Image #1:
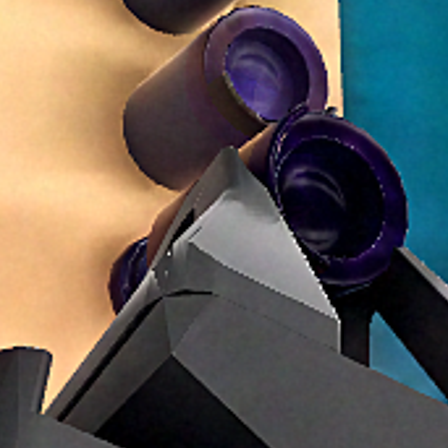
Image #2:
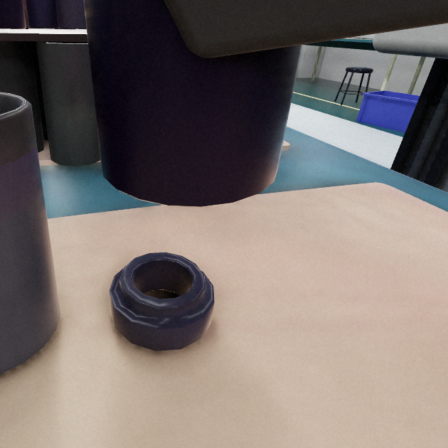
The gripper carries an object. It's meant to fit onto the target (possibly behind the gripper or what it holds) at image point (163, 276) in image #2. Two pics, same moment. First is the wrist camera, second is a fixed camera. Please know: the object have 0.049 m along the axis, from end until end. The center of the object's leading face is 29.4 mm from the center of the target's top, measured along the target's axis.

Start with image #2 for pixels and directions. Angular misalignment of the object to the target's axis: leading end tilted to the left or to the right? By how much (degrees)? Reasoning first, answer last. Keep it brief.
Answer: Leading end at [187, 165]
10 mm back along its center line: [189, 109]
If it were straight, that would be at [191, 108]
The difference has a component of 2.6 px to the left
At about 6.13 px/mm, that's 2.6 / 6.13 = 0.4 mm
Its back end leans asin(0.4 / 10) = 2° that way, so its leading end points to the right
=> 2° right
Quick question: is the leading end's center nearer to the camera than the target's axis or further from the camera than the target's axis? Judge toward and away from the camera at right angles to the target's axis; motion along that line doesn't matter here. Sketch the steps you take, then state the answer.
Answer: Image #2: leading end at [187, 165], target at [163, 276]
Image #1: leading end at [217, 262], target at [177, 282]
Let g be the gap along the axis, d the offset away from image #2's camera, and s the offset to the right in image #2
s ≈ 3.3 mm
In image #2 it looks 19.8 mm out along the axis: 0.77 g + 0.64 d - 0.02 s = 19.8
In image #1 it looks -0.8 mm across the axis (down is positive): 0.71 d + 0.71 s = -0.8
Solving: g = 29.5 mm, d = -4.4 mm
=> Nearer
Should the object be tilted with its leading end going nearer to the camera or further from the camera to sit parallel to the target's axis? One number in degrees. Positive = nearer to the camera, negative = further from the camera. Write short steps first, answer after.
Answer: Leading end at [187, 165]
10 mm back along its center line: [189, 109]
If it were straight, that would be at [191, 108]
The difference has a component of 0.7 px nearer to the camera
At about 1.27 px/mm, that's 0.7 / 1.27 = 0.6 mm
Its back end leans asin(0.6 / 10) = 3° that way, so its leading end points further from the camera
=> 3
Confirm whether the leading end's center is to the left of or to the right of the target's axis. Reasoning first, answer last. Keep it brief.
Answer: Leading end at [187, 165], target at [163, 276]
Gap along the axis ≈ 29.4 mm
Pushed straight on, it lands at [176, 290]
Its miss has a component of 14.5 px to the right
Scale that way ≈ 4.39 px/mm
Offset = 14.5 / 4.39 = 3.3 mm
=> Right
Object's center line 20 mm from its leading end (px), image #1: [264, 235]
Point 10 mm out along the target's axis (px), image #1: [197, 274]
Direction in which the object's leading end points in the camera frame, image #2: [0.02, 0.84, 0.53]
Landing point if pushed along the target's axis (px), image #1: [155, 286]
